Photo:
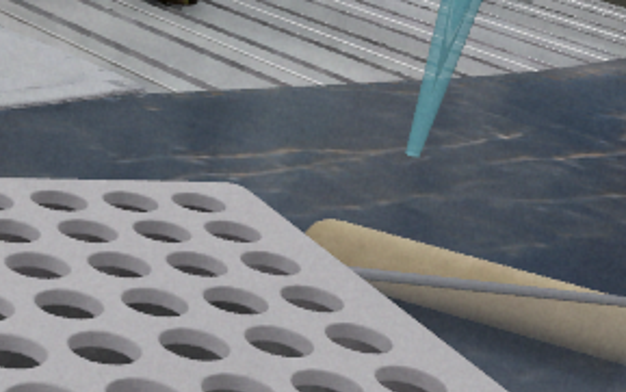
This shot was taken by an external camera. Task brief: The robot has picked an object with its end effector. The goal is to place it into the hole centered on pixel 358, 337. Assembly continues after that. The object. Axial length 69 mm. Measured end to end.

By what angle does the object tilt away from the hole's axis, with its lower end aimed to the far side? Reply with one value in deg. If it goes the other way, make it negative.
+2
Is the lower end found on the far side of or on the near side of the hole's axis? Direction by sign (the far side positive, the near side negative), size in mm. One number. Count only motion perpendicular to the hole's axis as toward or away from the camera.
+8
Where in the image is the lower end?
[412, 154]
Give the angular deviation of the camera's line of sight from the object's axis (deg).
74°
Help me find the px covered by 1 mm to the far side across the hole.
3.4
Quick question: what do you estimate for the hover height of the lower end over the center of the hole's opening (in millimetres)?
20 mm
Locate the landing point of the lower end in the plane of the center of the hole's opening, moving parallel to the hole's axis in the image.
[365, 313]
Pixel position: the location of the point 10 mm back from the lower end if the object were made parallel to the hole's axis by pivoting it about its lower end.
[439, 64]
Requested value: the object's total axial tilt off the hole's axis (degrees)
2°
